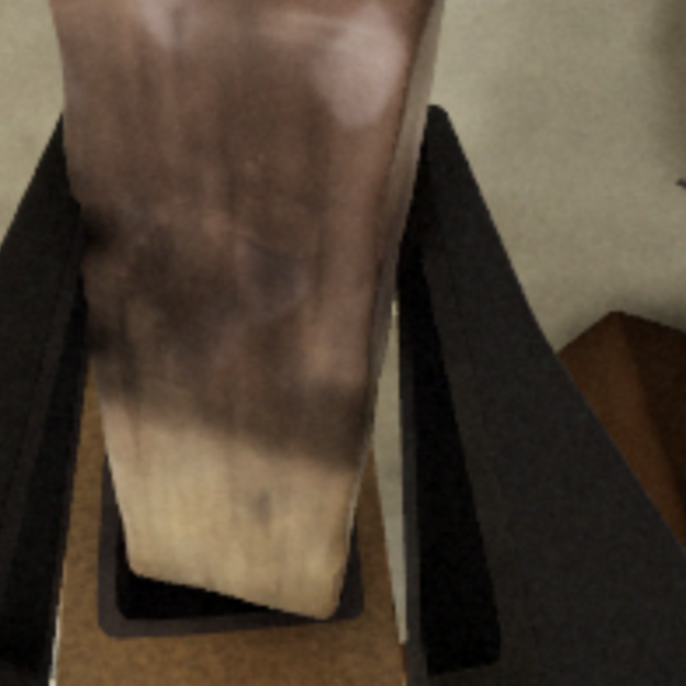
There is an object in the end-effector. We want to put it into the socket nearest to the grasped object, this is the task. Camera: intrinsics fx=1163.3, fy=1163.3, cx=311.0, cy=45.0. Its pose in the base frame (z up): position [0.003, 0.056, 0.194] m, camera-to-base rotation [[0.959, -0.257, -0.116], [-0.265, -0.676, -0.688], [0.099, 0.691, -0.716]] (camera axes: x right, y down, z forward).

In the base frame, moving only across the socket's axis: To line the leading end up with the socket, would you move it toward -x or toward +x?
-x
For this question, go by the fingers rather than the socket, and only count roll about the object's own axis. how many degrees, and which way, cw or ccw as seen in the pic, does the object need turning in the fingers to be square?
14° ccw
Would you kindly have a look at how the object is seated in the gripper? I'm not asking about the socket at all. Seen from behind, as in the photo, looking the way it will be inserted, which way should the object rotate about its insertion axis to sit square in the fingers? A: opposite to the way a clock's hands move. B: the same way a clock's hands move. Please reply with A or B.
A
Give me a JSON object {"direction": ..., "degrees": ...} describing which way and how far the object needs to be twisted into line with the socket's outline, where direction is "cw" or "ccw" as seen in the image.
{"direction": "ccw", "degrees": 18}
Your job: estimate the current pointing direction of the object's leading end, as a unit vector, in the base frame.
[-0.30, -0.95, -0.05]
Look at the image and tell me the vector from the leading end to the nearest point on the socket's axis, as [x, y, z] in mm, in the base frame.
[-3.6, 1.2, -0.3]
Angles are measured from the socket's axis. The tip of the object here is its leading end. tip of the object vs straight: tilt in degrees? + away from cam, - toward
+3°
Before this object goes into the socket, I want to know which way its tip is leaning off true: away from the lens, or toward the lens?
Away from the lens
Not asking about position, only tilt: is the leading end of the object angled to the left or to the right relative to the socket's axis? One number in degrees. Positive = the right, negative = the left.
1
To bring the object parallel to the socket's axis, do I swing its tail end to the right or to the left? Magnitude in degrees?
1° right
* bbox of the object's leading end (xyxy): [125, 410, 366, 626]
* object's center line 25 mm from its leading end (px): (251, 450)
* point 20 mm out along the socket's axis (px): (229, 463)
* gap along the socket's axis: 2.2 mm
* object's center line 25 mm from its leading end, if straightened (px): (253, 442)
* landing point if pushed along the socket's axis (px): (250, 516)
